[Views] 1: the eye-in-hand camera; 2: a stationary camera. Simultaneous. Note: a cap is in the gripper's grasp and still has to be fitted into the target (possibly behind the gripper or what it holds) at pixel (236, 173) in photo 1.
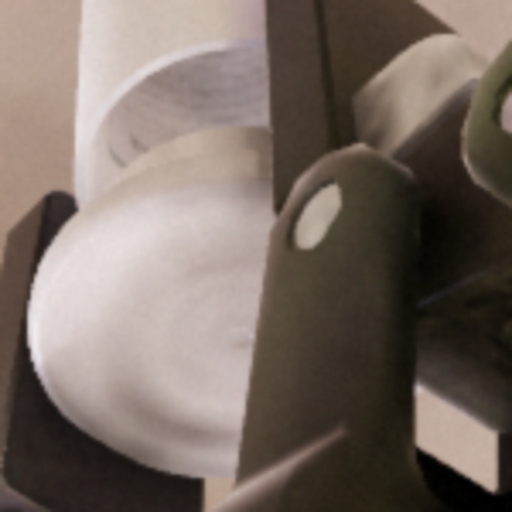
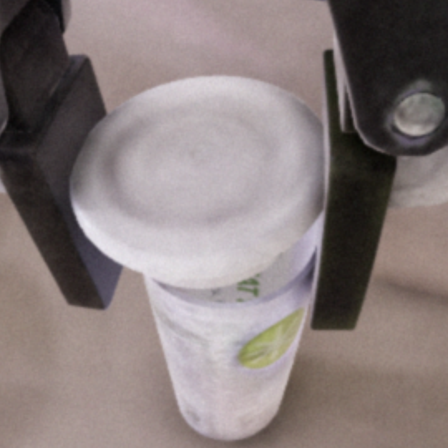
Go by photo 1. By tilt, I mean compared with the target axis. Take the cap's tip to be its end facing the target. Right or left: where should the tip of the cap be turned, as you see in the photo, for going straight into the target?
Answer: left
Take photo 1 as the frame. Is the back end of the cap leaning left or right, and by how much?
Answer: Left, 4.0°
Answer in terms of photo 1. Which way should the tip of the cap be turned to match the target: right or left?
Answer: Left
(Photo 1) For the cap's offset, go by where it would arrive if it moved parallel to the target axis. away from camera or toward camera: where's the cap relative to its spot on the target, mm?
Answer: away from camera, 3.5 mm
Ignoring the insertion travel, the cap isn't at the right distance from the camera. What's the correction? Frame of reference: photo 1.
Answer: Bring it closer to the camera.
